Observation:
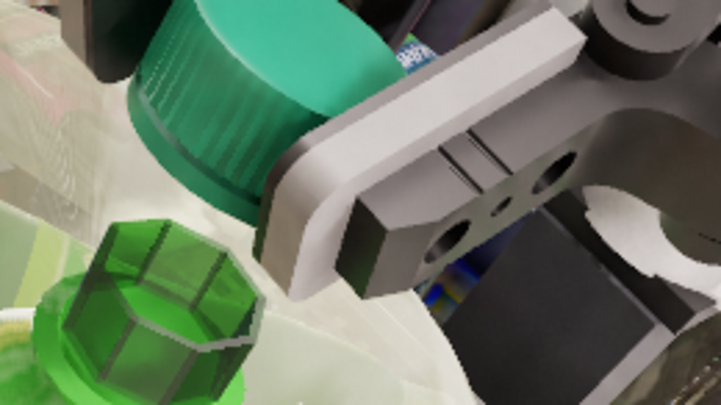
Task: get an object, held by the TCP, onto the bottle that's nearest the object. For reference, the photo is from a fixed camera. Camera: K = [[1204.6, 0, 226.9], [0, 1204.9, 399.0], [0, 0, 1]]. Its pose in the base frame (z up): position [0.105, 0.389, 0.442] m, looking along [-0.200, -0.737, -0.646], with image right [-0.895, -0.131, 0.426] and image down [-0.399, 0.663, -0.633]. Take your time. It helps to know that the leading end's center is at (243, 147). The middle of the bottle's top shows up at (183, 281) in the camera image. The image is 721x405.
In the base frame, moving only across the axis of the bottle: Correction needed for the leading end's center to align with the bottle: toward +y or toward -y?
-y
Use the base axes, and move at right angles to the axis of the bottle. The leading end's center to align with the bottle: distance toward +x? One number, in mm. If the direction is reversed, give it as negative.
-2.2
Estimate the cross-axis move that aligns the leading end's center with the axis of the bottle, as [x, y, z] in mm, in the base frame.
[-2.2, -2.1, 0.0]
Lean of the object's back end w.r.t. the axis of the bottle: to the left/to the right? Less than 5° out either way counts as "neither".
neither
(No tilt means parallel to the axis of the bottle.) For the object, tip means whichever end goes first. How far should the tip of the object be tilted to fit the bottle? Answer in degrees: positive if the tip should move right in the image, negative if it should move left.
+2°
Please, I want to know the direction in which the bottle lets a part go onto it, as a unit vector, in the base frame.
[0.00, 0.00, -1.00]
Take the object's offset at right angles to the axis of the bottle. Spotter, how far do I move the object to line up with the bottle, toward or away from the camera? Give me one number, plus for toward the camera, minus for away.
-2.4 mm
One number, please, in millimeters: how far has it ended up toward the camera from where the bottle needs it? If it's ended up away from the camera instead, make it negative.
+2.4 mm
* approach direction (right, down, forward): [-0.43, 0.63, 0.65]
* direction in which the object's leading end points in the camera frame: [-0.47, 0.63, 0.62]
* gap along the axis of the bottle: 23.9 mm
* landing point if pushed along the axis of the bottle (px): (166, 283)
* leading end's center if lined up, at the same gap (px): (261, 146)
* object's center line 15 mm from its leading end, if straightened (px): (300, 46)
